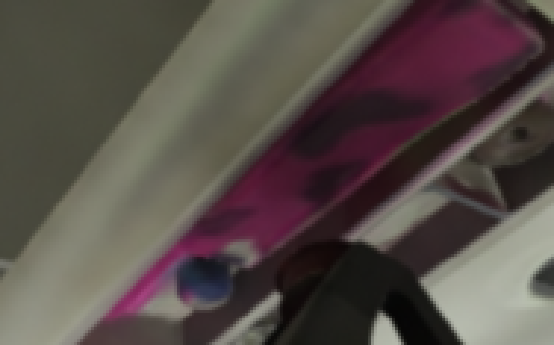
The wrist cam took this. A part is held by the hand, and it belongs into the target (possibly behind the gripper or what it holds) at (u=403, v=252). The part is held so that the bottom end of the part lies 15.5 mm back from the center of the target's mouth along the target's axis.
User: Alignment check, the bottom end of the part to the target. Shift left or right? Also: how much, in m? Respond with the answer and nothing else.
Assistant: right, 0.0185 m
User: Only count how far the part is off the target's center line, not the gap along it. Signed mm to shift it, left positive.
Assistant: -18.5 mm
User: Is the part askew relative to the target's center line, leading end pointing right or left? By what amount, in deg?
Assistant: left, 2 degrees
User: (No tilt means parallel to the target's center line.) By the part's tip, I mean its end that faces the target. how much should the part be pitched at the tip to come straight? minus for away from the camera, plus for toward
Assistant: +12°
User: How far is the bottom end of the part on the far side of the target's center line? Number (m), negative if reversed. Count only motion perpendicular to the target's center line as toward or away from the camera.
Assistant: -0.0252
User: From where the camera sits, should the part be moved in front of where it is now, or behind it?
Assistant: behind
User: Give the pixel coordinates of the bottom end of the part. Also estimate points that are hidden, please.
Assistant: (324, 274)
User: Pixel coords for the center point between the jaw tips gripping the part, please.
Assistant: (348, 293)
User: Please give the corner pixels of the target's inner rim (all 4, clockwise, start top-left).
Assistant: (304, 283), (425, 186), (503, 220), (385, 303)
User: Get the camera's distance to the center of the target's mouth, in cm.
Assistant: 17.0 cm
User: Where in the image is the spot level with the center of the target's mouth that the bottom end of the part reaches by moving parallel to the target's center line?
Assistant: (313, 215)
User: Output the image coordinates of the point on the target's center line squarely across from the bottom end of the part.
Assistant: (418, 305)
